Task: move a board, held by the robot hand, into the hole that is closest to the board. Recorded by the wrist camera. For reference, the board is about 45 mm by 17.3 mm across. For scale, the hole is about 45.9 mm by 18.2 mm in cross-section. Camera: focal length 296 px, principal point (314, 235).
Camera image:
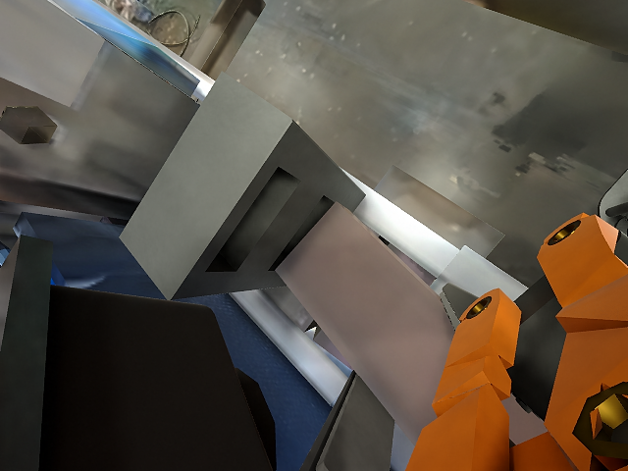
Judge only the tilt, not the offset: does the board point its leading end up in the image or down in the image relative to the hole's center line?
Up
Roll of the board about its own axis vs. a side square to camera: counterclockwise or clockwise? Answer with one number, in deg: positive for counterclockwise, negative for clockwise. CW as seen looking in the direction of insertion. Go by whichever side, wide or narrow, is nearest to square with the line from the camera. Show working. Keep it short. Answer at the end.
Across its leading end, its midline runs from (283, 270) to (342, 205)
Square to the camera, that would run from (279, 269) to (345, 208)
So it's rolled about 14° counterclockwise
Answer: 14
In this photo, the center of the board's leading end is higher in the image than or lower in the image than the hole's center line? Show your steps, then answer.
Leading end at (312, 239), hole at (302, 235)
Gap along the axis ≈ 5.0 mm
Pushed straight in, it lands at (305, 233)
Its miss has a component of 3.8 px up in the image
Scale that way ≈ 1.97 px/mm
Offset = 3.8 / 1.97 = 1.9 mm
Answer: Higher
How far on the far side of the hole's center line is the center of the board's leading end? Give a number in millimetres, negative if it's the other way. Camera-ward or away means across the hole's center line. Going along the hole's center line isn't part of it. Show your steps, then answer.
Leading end at (312, 239), hole at (302, 235)
Gap along the axis ≈ 5.0 mm
Pushed straight in, it lands at (305, 233)
Its miss has a component of 0.1 px farther from the camera
Scale that way ≈ 0.76 px/mm
Offset = 0.1 / 0.76 = 0.1 mm
Answer: 0.1
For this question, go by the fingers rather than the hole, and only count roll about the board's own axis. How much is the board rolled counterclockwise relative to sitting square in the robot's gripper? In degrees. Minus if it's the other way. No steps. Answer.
0
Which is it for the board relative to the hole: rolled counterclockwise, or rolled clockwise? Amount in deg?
0 degrees
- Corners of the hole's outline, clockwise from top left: (323, 195), (335, 203), (285, 270), (267, 270)
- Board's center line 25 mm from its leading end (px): (345, 275)
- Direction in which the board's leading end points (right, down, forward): [-0.62, -0.67, 0.40]
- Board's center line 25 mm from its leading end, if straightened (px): (349, 271)
